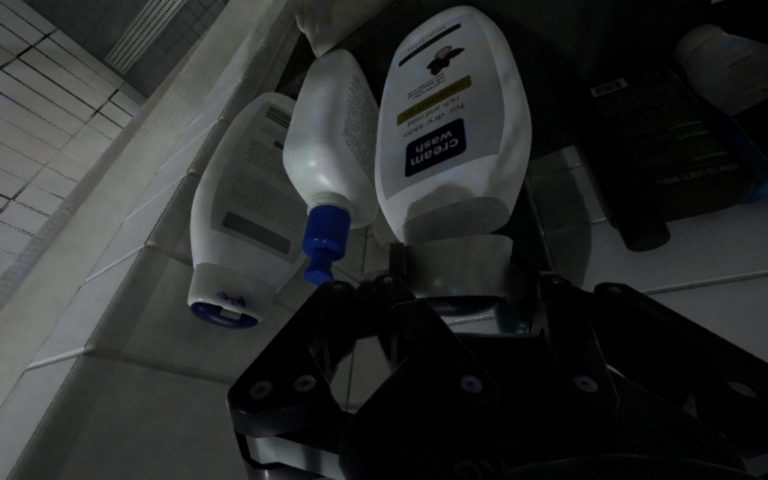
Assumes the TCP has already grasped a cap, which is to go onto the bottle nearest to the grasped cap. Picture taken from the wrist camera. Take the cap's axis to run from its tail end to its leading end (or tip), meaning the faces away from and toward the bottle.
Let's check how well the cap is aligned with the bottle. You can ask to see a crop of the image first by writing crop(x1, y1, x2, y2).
crop(350, 160, 540, 350)
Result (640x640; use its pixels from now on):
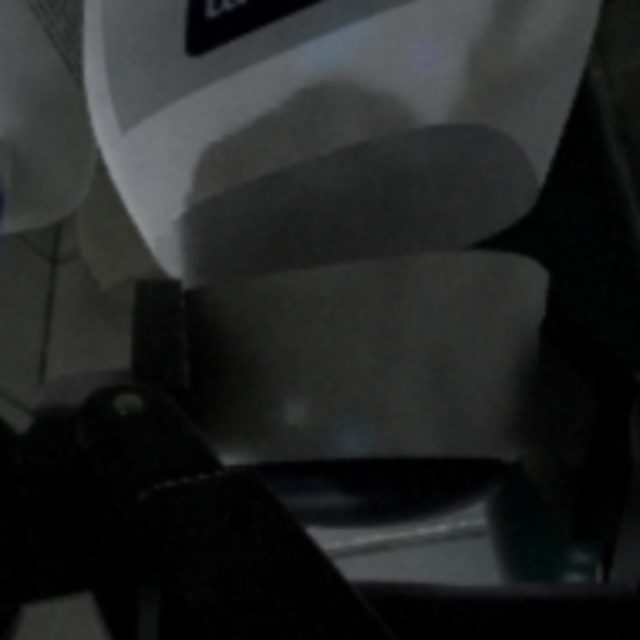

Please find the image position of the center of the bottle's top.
(335, 224)

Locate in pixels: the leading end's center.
(337, 293)

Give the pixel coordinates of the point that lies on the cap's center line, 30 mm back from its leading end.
(347, 495)

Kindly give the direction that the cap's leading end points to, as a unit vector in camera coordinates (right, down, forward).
[0.01, -0.97, 0.26]

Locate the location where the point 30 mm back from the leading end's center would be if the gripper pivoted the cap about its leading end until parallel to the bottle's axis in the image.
(350, 477)

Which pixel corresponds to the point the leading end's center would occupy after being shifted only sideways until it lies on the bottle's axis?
(339, 284)

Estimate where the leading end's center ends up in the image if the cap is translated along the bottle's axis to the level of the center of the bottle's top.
(333, 234)

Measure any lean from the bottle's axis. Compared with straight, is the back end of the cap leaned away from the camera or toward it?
Away from the camera

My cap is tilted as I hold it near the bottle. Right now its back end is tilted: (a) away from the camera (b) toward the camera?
a

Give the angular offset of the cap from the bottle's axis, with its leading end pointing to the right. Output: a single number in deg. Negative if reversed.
1.1

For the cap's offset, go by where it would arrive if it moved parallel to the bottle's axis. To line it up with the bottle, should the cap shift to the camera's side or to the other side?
the camera's side

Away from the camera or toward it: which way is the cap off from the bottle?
away
